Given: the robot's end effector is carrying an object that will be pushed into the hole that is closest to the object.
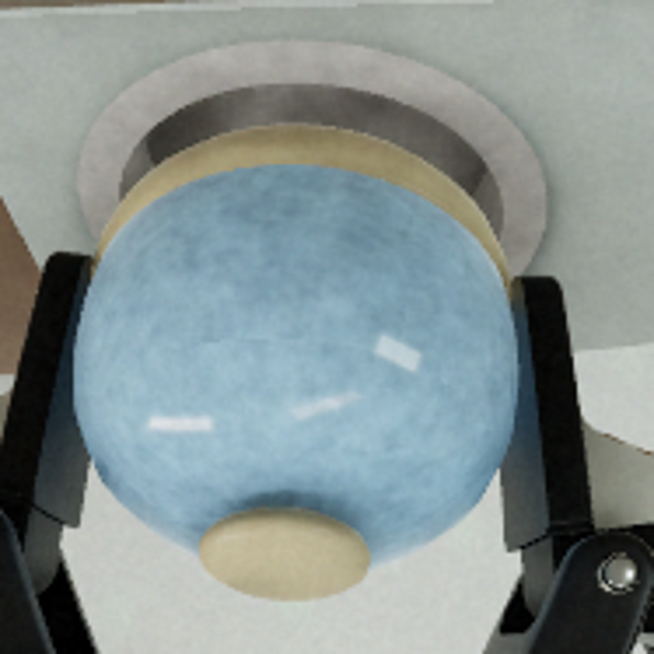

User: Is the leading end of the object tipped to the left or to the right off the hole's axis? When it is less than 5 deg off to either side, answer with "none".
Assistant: none
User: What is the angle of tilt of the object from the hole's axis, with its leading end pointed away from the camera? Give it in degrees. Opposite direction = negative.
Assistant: 15
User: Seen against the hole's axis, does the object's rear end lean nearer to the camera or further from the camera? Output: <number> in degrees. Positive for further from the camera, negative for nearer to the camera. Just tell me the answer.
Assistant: -15
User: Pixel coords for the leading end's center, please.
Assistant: (301, 291)
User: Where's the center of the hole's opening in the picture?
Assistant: (309, 232)
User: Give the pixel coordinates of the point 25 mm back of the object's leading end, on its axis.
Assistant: (293, 408)
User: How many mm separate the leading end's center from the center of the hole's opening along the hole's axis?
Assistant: 12.5 mm
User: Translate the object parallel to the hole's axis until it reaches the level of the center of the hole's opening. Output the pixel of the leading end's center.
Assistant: (306, 232)
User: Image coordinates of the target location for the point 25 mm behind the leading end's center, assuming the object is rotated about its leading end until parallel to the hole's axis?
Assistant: (290, 432)
